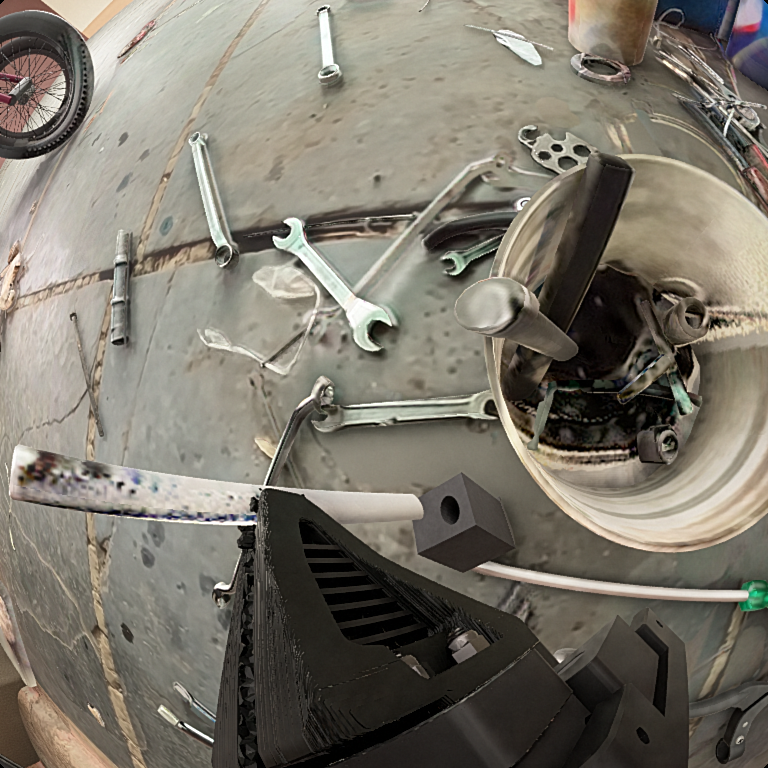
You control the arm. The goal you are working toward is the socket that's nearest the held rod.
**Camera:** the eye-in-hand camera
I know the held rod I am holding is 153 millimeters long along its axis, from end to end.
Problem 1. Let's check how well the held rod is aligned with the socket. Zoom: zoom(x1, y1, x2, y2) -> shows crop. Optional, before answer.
zoom(330, 410, 510, 590)
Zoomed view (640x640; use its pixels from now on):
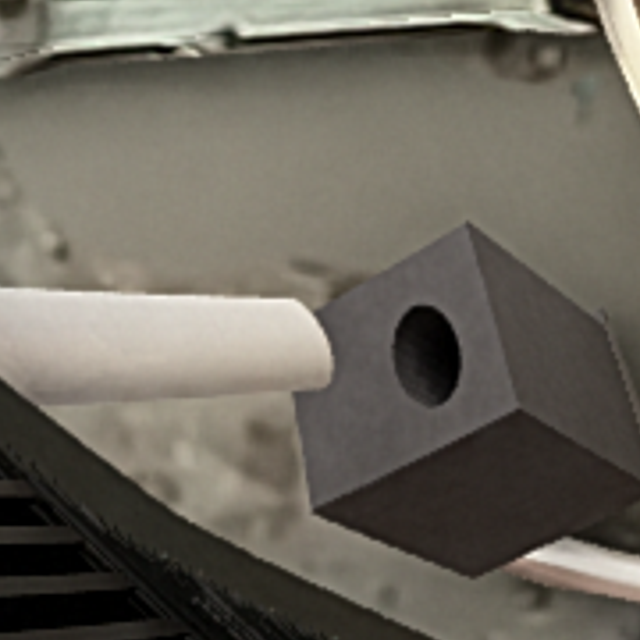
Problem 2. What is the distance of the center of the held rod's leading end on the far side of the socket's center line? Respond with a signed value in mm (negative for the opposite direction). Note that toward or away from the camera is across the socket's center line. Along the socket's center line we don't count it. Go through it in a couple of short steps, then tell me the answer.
Leading end at (307, 343), socket at (426, 354)
Gap along the axis ≈ 20.4 mm
Pushed straight in, it lands at (395, 393)
Its miss has a component of 5.6 px to the far side
Scale that way ≈ 5.37 px/mm
Offset = 5.6 / 5.37 = 1.0 mm
So: +1.0
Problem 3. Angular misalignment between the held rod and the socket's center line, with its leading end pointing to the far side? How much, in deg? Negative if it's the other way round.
+17
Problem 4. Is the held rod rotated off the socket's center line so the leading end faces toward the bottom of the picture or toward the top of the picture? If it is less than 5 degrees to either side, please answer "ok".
up
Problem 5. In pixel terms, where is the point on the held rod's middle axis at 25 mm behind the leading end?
(190, 346)
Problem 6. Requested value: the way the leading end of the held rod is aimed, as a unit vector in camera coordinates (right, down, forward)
[0.60, 0.25, 0.76]
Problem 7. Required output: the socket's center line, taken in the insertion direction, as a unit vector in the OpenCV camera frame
[0.66, 0.56, 0.50]
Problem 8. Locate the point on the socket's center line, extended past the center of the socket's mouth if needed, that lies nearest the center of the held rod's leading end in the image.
(340, 301)
